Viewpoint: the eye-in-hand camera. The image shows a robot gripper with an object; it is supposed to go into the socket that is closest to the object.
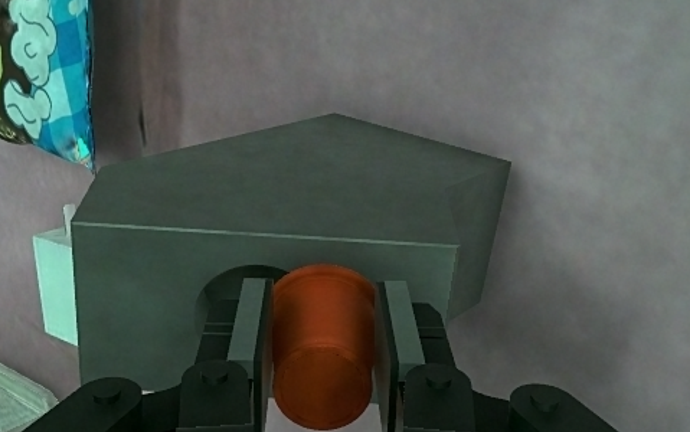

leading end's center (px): [323, 320]
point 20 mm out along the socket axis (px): [251, 371]
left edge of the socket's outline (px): [193, 315]
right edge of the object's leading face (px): [386, 324]

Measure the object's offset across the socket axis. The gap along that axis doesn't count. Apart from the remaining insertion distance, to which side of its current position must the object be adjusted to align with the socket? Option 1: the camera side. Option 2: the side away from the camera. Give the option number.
2

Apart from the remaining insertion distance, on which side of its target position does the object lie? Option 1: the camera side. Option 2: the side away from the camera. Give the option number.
1
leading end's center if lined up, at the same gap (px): [255, 336]
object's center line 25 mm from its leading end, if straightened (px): [323, 389]
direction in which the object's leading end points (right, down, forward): [0.01, -0.31, 0.95]

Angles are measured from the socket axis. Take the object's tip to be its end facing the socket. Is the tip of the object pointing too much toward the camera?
No

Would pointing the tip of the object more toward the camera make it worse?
No
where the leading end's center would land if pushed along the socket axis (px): [323, 303]
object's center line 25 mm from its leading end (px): [322, 379]
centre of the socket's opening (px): [257, 319]
